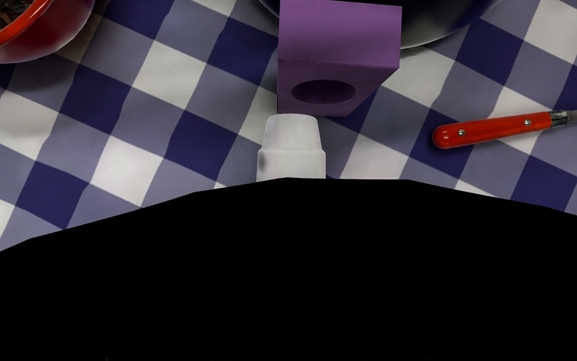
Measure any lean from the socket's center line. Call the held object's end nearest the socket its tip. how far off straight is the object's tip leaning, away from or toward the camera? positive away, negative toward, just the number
-5°
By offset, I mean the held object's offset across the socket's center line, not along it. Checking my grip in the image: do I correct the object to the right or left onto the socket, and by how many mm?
Right, 17 mm
